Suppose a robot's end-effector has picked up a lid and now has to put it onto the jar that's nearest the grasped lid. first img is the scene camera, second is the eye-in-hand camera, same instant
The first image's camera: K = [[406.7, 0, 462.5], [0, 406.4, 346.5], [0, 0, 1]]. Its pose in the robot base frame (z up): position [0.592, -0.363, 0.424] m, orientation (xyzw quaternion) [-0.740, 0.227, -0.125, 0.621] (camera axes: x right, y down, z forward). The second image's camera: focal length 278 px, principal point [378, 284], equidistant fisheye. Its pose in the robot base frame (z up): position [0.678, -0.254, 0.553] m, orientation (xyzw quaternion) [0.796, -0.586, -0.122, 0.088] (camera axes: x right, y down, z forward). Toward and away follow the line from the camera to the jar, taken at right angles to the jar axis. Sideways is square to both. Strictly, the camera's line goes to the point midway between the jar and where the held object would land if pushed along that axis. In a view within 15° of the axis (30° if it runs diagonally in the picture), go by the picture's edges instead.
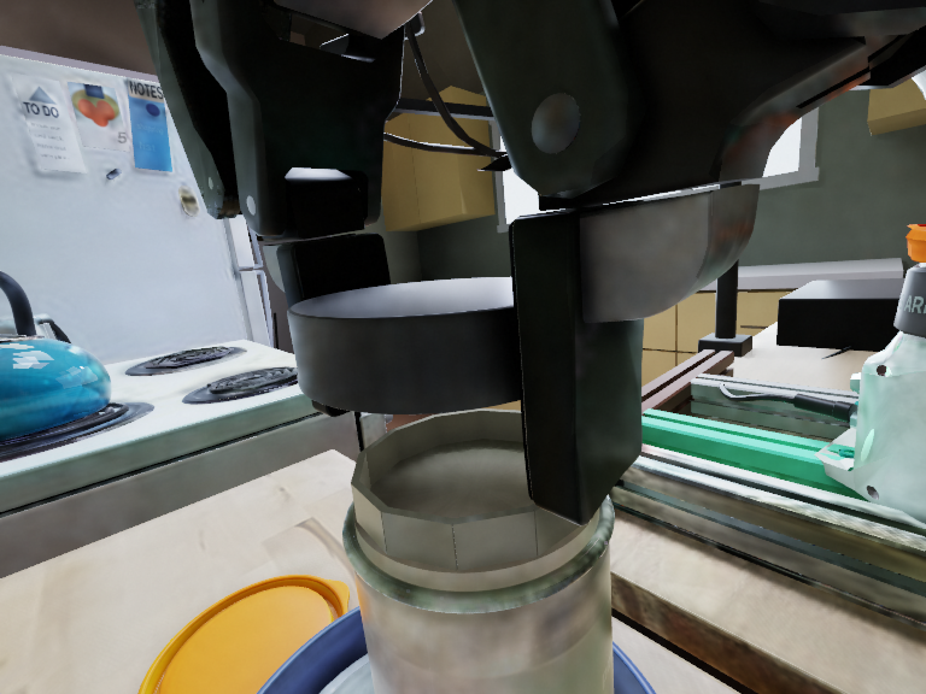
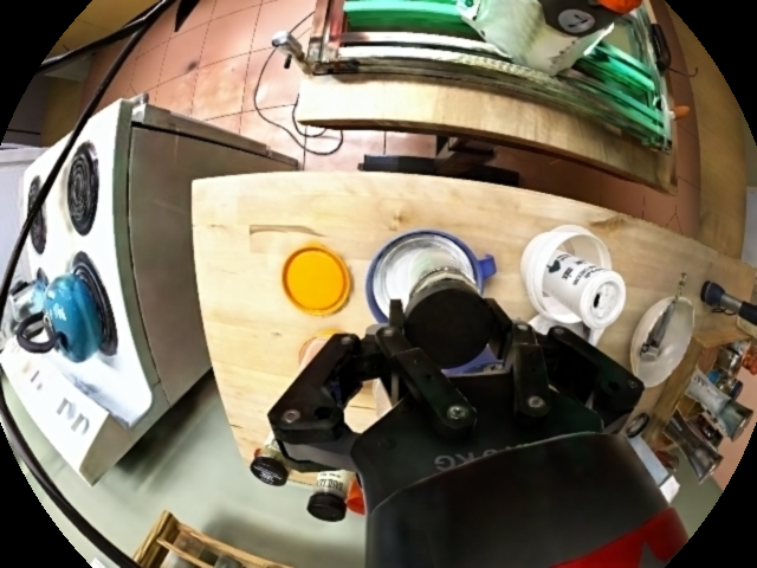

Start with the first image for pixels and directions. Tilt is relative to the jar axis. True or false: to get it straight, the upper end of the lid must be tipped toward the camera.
False
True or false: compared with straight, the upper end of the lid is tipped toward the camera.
True
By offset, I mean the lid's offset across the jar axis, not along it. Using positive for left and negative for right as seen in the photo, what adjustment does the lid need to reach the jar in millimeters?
-3.2 mm
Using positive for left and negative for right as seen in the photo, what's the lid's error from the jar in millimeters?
+3.2 mm
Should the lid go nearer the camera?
Yes
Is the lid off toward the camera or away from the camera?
away from the camera
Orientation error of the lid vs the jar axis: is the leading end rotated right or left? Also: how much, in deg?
1° left
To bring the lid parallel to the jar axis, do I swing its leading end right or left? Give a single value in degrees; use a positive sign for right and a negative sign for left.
+1
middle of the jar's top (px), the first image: [470, 449]
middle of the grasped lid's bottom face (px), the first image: [444, 359]
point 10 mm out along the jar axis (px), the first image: [465, 399]
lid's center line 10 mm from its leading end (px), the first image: [439, 304]
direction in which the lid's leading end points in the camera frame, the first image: [0.07, 0.97, 0.24]
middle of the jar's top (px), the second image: [447, 309]
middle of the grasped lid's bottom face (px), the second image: [445, 321]
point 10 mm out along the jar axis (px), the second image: [450, 315]
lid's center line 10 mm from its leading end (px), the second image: [449, 329]
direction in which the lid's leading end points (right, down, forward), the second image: [0.04, -0.30, 0.95]
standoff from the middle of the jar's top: 17.4 mm
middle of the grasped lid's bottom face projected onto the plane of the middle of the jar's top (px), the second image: [442, 310]
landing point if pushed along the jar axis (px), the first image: [453, 447]
